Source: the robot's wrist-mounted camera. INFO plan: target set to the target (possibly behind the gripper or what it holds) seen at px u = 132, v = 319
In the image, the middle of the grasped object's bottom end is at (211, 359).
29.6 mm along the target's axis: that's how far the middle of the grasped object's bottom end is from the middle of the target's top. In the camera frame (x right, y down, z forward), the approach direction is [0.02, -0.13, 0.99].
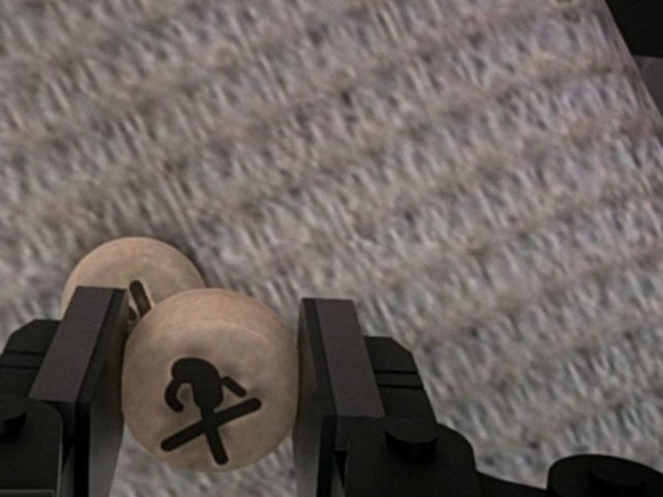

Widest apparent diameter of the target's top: 142 px
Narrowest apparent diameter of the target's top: 138 px
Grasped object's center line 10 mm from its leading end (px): (209, 400)
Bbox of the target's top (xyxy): [61, 249, 203, 387]
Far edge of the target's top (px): (119, 387)
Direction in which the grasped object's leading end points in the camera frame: [0.03, -0.37, 0.93]
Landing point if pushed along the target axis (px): (215, 304)
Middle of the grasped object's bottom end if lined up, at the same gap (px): (113, 376)
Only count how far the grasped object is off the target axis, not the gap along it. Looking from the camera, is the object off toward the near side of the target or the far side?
Near side
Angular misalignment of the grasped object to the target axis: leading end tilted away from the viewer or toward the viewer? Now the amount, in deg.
15° toward
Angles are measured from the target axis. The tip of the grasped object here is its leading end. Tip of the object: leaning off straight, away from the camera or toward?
Toward
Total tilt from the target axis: 15°
